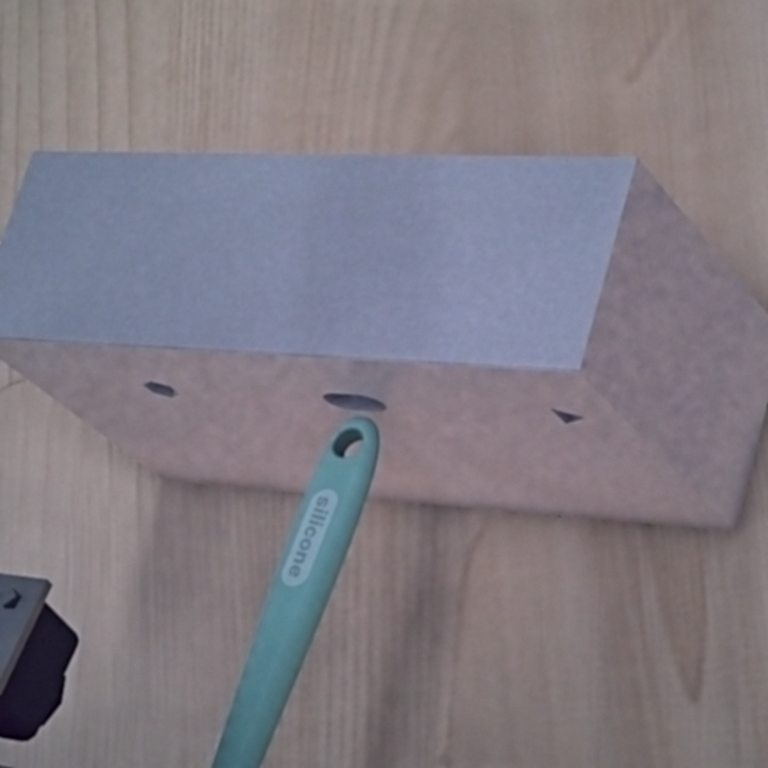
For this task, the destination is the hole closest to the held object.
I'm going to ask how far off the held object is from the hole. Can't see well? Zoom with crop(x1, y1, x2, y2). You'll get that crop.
crop(180, 360, 460, 640)
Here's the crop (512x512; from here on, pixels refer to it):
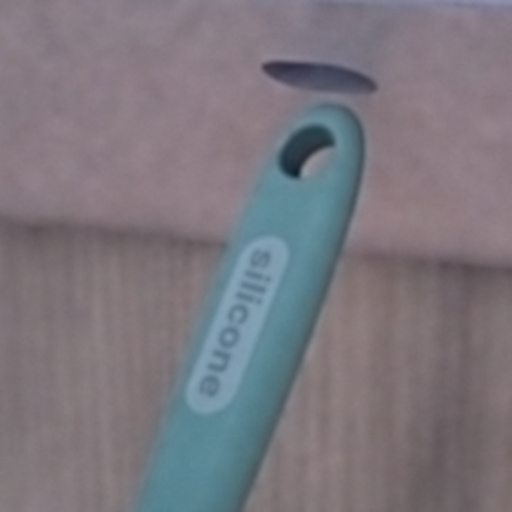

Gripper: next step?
Tilt the held object's tail end 3.6° to the right and 4.4° away from the viewer, pivoting on its leading end. Shift the held object 3.2 mm to the left and 1.1 mm toward the viewer. Then slide it straight in.

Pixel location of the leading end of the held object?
[338, 106]

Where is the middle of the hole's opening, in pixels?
[319, 77]

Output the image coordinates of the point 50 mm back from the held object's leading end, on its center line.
[203, 470]

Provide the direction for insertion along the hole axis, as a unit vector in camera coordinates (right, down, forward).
[0.27, -0.91, 0.33]

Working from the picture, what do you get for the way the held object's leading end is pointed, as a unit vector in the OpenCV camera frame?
[0.32, -0.86, 0.40]

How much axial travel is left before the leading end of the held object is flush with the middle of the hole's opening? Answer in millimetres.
2.6 mm

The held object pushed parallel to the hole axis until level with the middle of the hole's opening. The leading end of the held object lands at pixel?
[343, 87]

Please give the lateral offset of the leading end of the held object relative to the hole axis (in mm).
3.3 mm
